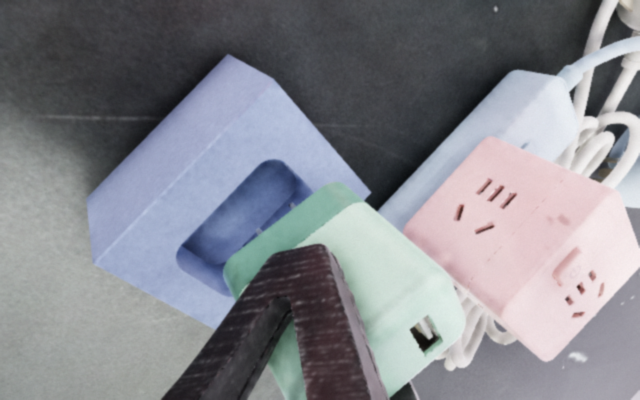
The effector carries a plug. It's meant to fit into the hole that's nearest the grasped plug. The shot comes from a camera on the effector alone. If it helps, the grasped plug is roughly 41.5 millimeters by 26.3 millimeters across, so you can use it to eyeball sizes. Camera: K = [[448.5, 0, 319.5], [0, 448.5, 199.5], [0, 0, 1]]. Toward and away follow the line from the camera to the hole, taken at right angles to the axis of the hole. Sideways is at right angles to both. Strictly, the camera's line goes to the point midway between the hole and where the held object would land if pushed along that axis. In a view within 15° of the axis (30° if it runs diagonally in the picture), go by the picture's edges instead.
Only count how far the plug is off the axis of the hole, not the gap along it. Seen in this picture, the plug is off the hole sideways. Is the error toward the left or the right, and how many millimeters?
Toward the right, 8.0 mm
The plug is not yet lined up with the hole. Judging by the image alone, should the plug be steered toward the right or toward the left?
Toward the left
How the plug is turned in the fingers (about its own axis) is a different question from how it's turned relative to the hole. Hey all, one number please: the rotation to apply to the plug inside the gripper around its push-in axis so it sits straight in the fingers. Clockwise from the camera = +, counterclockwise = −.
-1.9°
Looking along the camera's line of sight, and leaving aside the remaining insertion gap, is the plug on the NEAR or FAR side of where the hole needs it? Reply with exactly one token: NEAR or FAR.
NEAR
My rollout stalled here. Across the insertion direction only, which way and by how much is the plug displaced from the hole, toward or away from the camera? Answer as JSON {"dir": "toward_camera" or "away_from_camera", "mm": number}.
{"dir": "toward_camera", "mm": 2.5}
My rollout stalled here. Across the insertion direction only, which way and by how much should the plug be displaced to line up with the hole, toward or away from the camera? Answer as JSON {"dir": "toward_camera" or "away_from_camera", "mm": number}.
{"dir": "away_from_camera", "mm": 2.5}
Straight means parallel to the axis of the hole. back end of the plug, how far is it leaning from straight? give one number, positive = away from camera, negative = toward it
+3.6°
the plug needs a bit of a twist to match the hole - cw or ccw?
ccw
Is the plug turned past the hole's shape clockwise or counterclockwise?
clockwise
